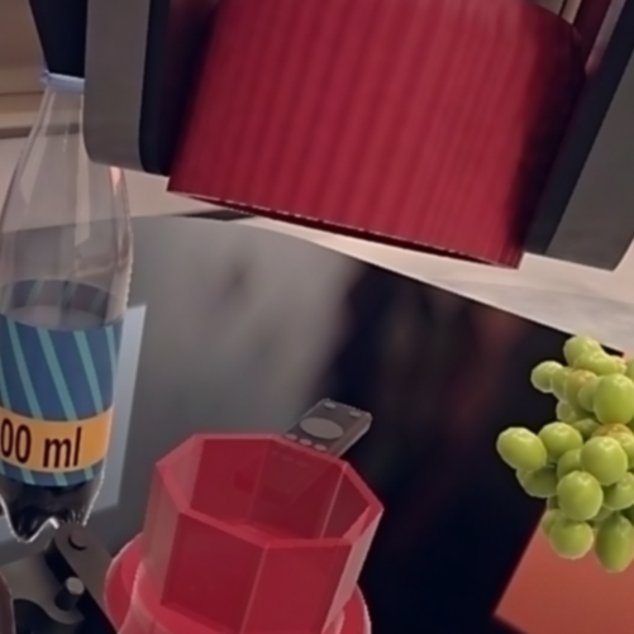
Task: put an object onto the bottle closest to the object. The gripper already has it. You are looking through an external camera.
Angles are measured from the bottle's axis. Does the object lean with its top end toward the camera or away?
away
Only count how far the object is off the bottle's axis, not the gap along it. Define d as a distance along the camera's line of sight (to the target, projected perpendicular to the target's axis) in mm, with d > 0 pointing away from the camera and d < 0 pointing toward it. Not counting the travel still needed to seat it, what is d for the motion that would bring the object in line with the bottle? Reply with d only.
4.7
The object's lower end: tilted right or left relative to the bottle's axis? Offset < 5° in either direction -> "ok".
ok
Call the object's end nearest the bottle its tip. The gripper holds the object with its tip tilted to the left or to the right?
The tip is tilted to the left.
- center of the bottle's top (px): (267, 484)
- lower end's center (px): (336, 230)
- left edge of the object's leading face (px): (167, 192)
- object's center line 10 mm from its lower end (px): (375, 101)
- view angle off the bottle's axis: 61°
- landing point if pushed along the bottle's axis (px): (263, 506)
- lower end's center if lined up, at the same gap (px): (338, 215)
